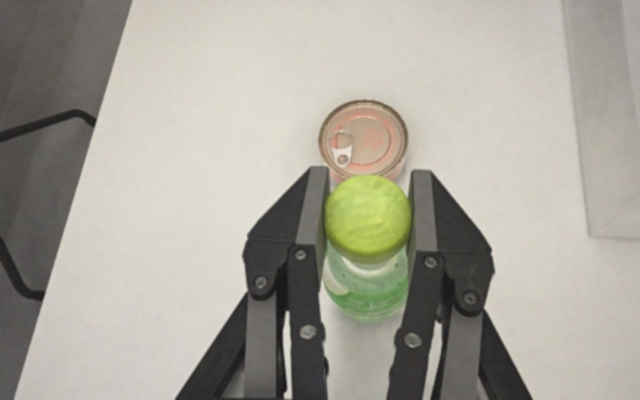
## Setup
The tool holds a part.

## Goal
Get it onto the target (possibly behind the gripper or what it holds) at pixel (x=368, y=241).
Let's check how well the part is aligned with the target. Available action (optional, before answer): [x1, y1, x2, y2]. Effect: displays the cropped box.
[280, 140, 470, 330]
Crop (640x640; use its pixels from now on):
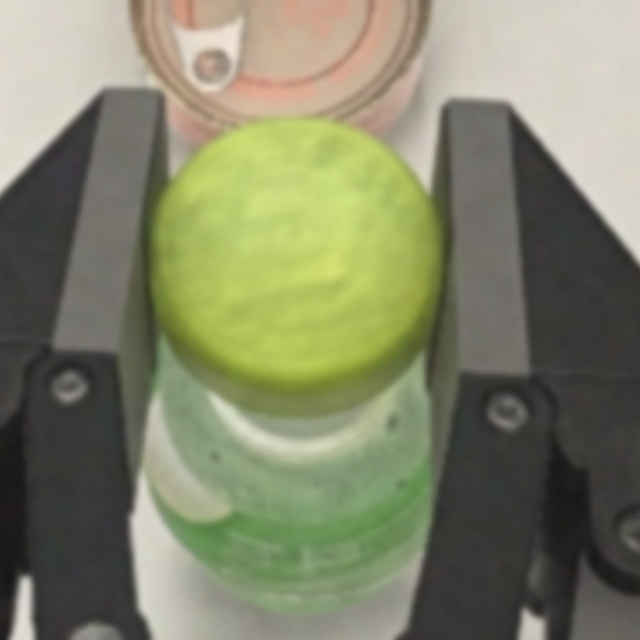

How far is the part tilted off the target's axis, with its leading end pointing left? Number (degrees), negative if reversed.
0
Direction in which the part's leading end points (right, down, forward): [0.11, 0.39, 0.91]
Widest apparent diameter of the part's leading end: 287 px
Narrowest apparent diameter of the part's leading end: 268 px
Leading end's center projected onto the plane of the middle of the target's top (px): [301, 381]

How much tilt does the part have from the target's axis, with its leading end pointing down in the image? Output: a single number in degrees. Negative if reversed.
5

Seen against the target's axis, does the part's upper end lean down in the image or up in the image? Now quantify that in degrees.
5° up
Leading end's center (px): [295, 281]

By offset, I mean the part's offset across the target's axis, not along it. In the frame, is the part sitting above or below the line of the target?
Below

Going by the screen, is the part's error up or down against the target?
The error is down on the screen.
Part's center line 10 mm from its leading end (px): [293, 248]
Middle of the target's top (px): [299, 340]
